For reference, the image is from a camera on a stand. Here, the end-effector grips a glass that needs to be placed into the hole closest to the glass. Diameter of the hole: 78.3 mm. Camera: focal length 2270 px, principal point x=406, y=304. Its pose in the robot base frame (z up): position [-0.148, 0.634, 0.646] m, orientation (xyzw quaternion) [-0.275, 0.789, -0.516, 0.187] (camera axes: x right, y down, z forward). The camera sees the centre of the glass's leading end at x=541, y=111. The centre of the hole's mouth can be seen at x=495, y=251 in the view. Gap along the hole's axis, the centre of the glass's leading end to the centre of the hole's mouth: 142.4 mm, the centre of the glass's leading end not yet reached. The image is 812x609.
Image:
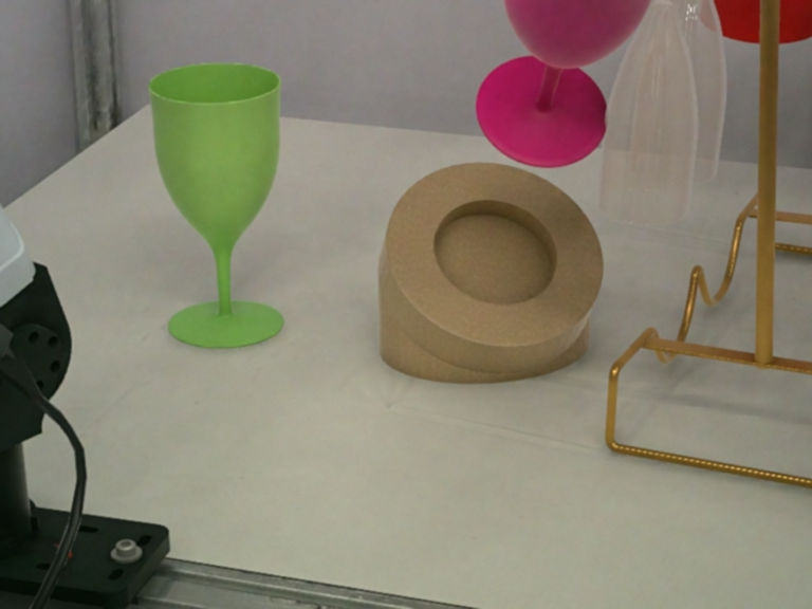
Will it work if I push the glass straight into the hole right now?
Not yet. Swing the glass's rear end 3 deg right and 5 deg away from the camera, pivoting on its leading end. Move the glass 1.9 mm right and 0.9 mm away from the camera. Then push it straight in.

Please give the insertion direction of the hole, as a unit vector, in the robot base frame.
[0.48, -0.31, -0.82]

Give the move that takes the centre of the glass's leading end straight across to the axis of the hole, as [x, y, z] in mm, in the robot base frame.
[-1.3, -1.6, -0.2]
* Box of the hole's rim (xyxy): [433, 199, 556, 304]
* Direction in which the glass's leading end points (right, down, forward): [-0.10, 0.48, 0.87]
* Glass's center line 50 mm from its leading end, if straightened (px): x=561, y=56
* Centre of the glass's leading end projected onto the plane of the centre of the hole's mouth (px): x=492, y=251
